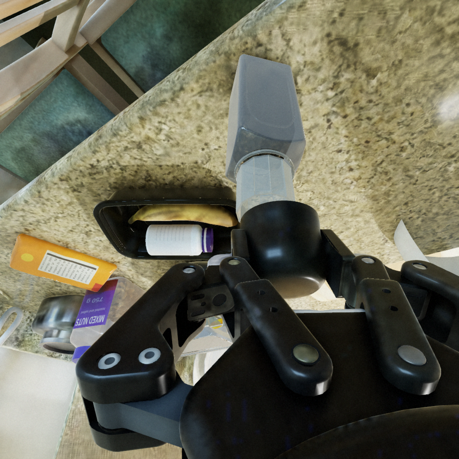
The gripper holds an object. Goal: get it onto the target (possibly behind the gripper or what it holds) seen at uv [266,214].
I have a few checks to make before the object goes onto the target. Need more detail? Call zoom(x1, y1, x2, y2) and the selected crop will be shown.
zoom(150, 120, 380, 350)
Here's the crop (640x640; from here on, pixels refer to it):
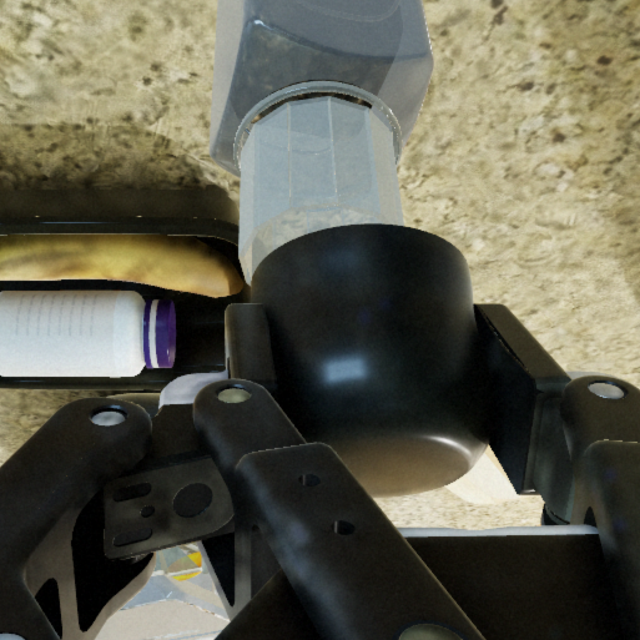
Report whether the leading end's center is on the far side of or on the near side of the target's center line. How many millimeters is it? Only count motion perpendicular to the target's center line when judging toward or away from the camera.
near side, 11.9 mm
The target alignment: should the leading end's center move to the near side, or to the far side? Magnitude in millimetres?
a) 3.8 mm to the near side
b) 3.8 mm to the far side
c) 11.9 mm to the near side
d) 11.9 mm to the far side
d
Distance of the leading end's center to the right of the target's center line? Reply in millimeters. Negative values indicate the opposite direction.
7.5
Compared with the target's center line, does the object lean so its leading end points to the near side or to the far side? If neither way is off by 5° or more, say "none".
near side
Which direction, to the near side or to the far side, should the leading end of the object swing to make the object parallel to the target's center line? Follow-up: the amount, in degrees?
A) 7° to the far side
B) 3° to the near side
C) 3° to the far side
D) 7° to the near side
A
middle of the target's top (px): (323, 261)
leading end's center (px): (358, 285)
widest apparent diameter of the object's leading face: 219 px
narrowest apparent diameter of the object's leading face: 111 px
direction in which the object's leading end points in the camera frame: [0.02, -0.87, 0.49]
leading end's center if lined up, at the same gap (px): (326, 320)
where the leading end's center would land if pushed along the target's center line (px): (353, 225)
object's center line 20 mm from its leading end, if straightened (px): (365, 364)
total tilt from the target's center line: 7°
